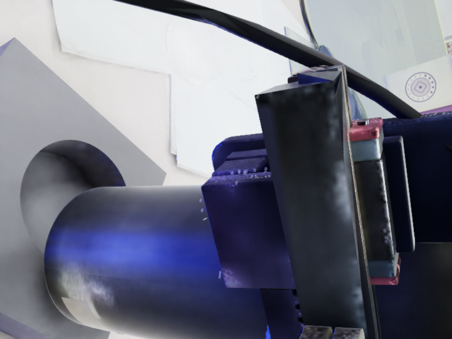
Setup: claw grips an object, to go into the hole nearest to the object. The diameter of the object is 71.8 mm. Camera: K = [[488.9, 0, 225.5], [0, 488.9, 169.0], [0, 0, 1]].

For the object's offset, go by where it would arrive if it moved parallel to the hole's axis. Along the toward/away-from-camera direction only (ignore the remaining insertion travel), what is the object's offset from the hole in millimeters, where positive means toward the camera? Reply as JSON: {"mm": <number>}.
{"mm": 9.6}
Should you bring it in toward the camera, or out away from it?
Out away from it
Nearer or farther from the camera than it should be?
nearer
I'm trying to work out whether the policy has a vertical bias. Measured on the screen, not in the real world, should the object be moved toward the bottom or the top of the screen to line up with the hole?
Top
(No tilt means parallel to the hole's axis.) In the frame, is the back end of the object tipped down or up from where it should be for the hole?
down
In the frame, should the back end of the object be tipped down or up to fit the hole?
up
